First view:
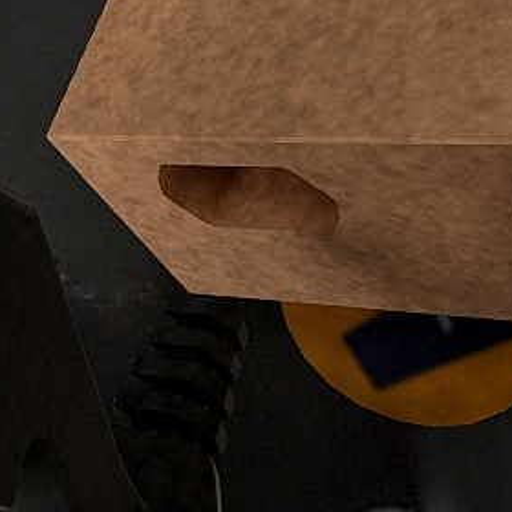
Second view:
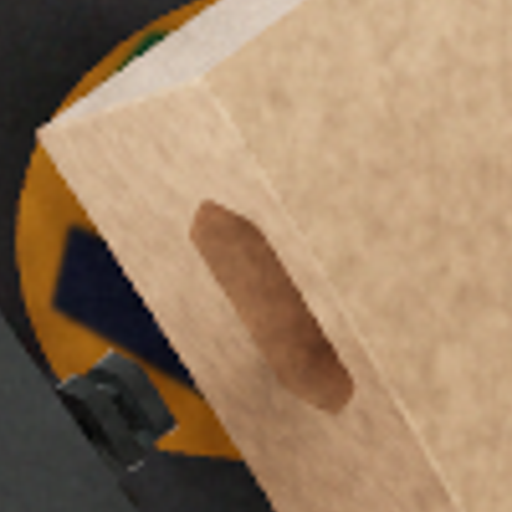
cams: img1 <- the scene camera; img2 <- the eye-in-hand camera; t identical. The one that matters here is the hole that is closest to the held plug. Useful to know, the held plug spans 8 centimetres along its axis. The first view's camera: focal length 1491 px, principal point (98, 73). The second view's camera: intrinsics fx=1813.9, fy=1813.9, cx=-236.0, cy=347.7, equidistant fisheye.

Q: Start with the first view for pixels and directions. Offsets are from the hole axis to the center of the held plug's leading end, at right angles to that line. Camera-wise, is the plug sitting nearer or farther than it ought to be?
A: farther
